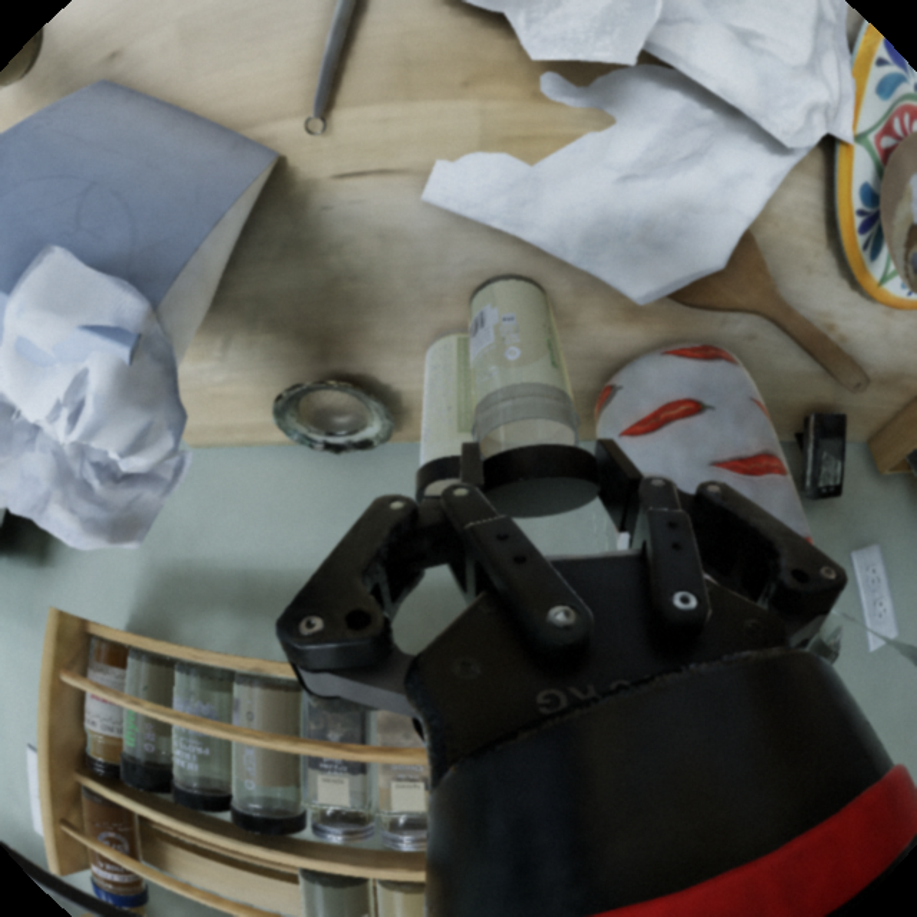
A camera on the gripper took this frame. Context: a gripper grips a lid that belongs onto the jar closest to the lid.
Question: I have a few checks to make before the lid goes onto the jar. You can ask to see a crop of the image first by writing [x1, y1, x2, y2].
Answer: [400, 370, 620, 590]
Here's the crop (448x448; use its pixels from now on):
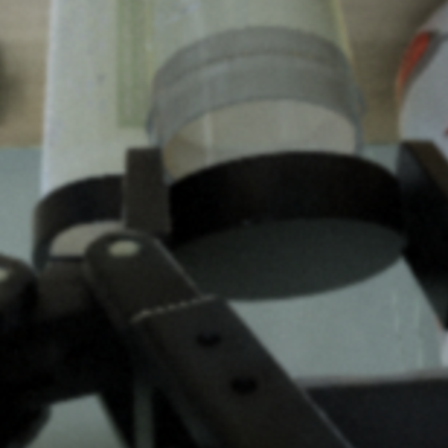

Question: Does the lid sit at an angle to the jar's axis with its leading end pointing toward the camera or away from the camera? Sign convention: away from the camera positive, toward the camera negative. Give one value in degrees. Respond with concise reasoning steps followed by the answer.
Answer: If it were straight, the lid would be seen about 63° from end-on
It's seen about 68° from end-on
Its tail end leans 68 - 63 = 5° away from the camera, so its leading end points toward the camera
=> -5

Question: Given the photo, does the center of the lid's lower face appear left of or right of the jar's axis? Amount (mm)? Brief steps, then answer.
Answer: Leading end at [275, 206], jar at [260, 157]
Gap along the axis ≈ 14.7 mm
Pushed straight on, it lands at [268, 146]
Its miss has a component of 8.7 px right
Scale that way ≈ 4.59 px/mm
Offset = 8.7 / 4.59 = 1.9 mm
=> right, 1.9 mm
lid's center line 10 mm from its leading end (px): [280, 252]
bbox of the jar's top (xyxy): [152, 94, 366, 207]
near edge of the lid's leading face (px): [269, 152]
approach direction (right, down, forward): [-0.01, -0.87, 0.50]
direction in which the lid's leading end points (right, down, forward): [-0.03, -0.91, 0.42]
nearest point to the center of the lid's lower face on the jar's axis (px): [267, 216]
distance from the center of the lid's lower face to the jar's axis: 4.5 mm
